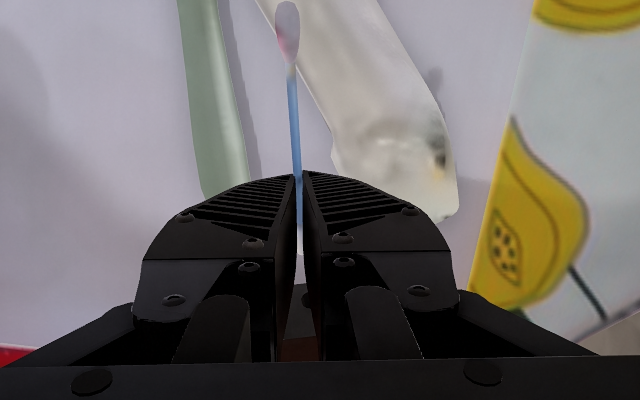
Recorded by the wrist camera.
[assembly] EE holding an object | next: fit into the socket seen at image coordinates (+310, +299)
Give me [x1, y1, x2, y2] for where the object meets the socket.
[200, 160, 390, 350]
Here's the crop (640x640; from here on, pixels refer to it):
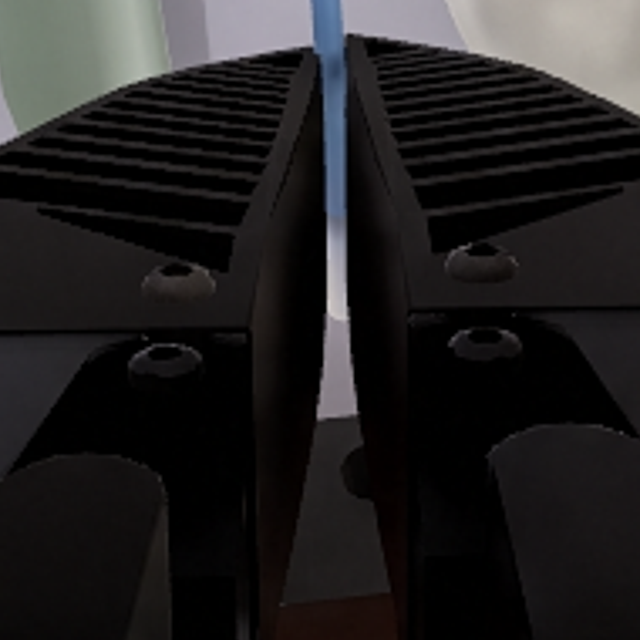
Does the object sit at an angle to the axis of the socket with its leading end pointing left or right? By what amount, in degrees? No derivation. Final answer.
6° left
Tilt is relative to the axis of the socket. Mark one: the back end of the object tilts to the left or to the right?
right
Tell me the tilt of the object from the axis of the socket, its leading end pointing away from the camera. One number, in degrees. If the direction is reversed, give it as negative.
-5
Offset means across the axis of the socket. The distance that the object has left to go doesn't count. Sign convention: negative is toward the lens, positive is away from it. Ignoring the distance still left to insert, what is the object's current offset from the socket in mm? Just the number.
8
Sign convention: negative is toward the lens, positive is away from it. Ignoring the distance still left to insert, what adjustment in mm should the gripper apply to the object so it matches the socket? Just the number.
-8
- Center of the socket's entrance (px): (373, 471)
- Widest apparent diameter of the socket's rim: 67 px
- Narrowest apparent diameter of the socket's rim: 57 px
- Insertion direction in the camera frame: [0.11, 0.68, 0.73]
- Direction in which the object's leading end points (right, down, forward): [0.03, 0.75, 0.66]
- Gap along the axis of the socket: 16 mm
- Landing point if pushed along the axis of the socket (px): (368, 407)
